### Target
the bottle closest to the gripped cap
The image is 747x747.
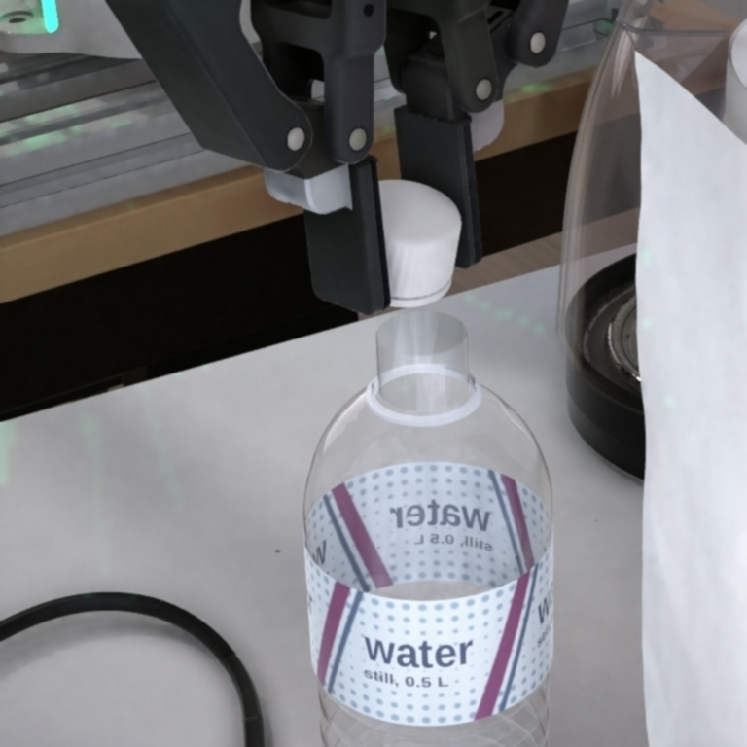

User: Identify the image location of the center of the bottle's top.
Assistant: [421, 332]

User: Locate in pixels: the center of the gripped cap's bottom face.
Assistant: [394, 271]

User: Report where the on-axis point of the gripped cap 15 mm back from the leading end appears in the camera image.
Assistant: [403, 221]

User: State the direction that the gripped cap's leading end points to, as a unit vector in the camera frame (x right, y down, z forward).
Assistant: [-0.13, 0.76, 0.63]

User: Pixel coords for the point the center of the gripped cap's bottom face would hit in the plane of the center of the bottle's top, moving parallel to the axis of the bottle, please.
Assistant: [396, 326]

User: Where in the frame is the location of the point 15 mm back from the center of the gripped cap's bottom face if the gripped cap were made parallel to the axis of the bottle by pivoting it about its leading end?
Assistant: [392, 215]

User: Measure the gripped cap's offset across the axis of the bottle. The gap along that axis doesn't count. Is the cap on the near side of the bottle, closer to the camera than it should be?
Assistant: No

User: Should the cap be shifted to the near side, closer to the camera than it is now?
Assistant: Yes

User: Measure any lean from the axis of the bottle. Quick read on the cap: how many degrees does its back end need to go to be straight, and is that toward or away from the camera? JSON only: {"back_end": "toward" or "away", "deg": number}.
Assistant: {"back_end": "away", "deg": 10}

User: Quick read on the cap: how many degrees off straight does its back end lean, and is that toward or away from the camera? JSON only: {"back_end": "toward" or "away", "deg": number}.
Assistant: {"back_end": "toward", "deg": 10}

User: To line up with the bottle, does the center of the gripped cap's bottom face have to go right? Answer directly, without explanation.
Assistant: Yes

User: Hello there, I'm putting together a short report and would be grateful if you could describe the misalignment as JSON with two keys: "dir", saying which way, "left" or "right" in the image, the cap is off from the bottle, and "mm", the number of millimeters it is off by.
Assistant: {"dir": "left", "mm": 5.8}

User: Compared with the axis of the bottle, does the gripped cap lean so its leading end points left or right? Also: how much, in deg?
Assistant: Left, 10°

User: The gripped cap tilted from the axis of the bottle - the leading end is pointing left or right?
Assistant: Left
